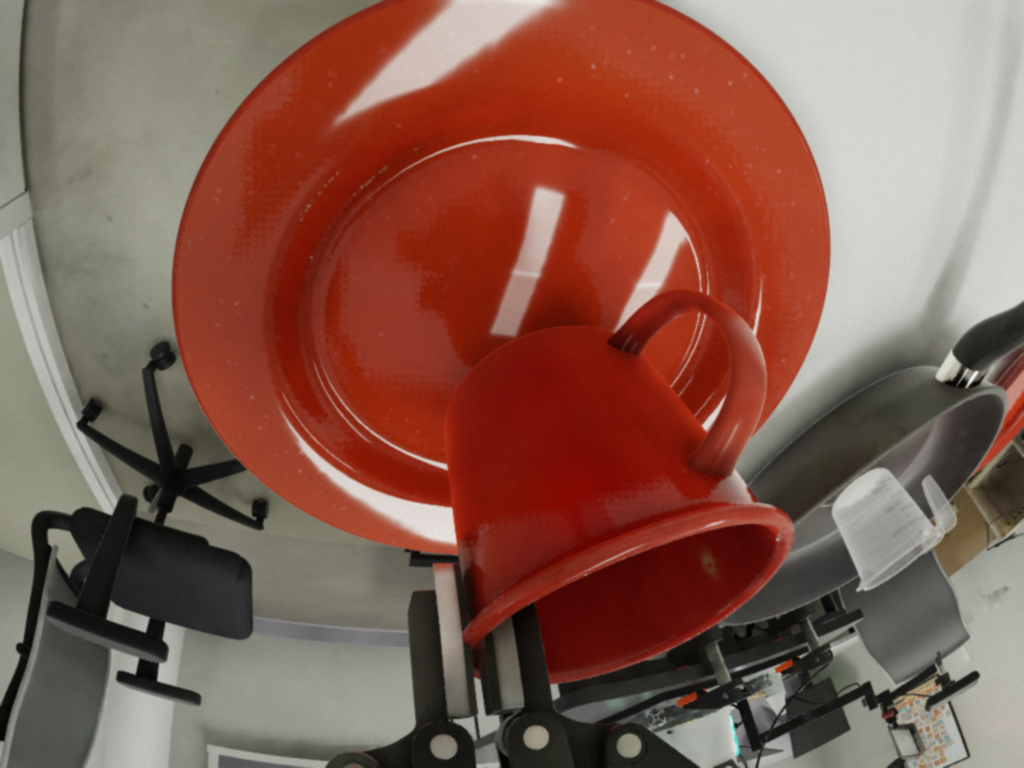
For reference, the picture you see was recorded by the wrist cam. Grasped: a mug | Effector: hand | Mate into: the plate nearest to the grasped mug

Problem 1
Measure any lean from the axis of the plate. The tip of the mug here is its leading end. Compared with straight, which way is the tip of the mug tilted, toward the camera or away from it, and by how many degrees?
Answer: Away from the camera, 2°
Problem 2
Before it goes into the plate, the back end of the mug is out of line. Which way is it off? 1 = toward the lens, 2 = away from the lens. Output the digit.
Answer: 1
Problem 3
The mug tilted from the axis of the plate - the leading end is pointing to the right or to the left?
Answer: left
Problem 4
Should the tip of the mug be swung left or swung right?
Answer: It should be swung right.
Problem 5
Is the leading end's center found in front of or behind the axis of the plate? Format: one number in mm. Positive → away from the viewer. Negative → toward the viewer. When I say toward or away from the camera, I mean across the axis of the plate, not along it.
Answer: 12.2
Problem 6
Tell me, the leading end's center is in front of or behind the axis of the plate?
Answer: behind
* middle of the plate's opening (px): (531, 378)
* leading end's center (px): (552, 417)
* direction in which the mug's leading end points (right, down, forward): [-0.22, -0.61, 0.77]
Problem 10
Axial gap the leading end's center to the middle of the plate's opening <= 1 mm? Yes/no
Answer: no
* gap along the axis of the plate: 9.4 mm
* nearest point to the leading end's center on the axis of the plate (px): (536, 396)
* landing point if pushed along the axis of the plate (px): (547, 399)
